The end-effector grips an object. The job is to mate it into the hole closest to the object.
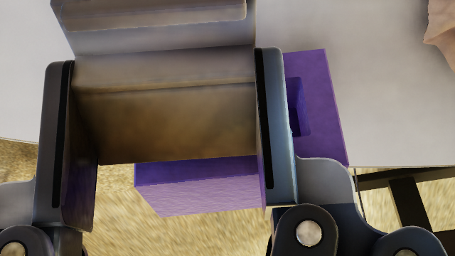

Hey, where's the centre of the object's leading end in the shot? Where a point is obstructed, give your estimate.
(178, 130)
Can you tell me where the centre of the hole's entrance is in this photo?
(234, 112)
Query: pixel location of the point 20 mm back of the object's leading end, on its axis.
(168, 86)
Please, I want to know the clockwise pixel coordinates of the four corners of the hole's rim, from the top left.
(162, 91), (300, 76), (311, 135), (164, 150)
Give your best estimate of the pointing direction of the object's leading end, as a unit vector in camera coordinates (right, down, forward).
[0.04, 0.54, 0.84]
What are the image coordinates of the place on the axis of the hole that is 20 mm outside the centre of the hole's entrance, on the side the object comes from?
(230, 78)
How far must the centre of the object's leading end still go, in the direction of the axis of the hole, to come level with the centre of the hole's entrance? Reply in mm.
10.5 mm
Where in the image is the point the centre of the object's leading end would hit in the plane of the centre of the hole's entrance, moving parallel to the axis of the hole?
(184, 145)
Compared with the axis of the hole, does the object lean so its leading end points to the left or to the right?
Left
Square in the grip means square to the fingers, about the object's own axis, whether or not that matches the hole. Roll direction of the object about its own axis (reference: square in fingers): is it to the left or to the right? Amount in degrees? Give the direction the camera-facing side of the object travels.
1° right
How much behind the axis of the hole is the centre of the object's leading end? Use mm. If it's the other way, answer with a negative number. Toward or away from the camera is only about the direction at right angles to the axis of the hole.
-6.6
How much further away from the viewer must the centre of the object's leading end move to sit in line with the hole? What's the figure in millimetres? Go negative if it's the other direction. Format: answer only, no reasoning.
6.6
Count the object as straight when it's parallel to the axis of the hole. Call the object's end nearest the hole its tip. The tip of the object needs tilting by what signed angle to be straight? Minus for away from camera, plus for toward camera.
-7°
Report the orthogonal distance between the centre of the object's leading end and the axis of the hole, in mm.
18.1
